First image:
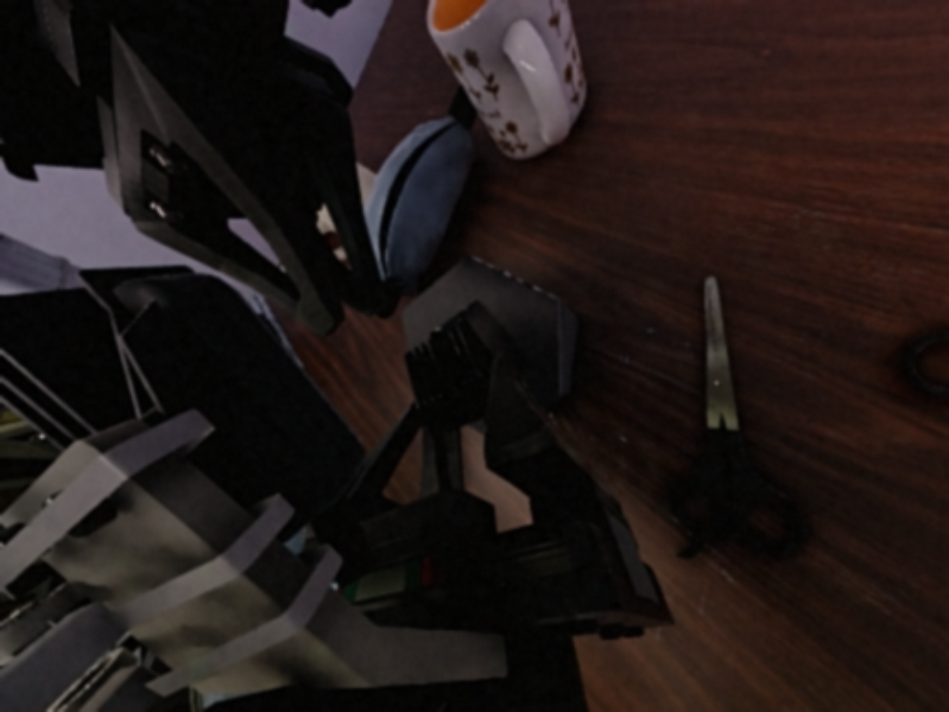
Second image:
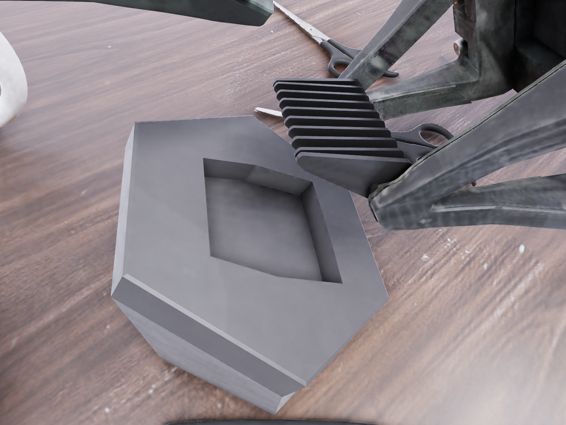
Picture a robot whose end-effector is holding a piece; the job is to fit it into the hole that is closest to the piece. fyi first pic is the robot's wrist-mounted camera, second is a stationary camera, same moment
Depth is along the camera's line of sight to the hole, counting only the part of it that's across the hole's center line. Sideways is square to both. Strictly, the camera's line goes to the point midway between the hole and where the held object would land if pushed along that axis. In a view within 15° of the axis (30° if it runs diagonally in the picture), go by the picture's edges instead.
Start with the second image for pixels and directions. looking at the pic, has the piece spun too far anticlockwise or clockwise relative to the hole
clockwise

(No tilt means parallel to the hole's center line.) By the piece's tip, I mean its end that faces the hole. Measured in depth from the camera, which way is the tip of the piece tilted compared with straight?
Toward the camera

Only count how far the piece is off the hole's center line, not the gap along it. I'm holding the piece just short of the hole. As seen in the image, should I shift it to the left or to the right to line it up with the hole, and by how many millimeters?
To the left, 2.1 mm

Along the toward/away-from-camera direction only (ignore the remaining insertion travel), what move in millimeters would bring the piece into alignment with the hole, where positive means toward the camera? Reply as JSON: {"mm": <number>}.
{"mm": 4.4}
